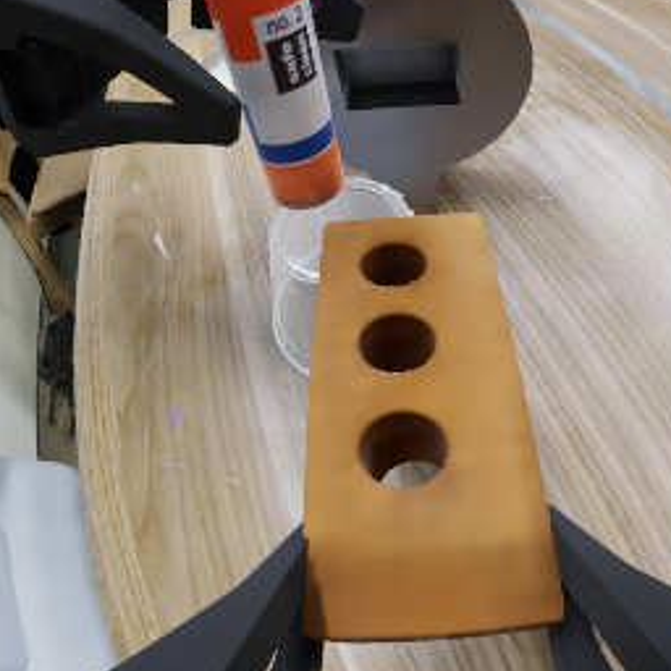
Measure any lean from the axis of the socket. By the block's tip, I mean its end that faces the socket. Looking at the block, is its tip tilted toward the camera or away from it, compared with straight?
away
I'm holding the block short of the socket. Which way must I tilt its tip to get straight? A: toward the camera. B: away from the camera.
A
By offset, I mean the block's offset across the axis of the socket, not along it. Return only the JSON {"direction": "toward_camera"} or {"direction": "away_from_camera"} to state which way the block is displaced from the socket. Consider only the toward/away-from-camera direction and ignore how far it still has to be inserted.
{"direction": "away_from_camera"}
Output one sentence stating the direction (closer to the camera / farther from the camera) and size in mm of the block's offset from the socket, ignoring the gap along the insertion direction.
The block is 13.2 mm farther from the camera.
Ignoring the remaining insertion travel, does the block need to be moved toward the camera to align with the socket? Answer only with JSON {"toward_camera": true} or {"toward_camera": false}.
{"toward_camera": true}
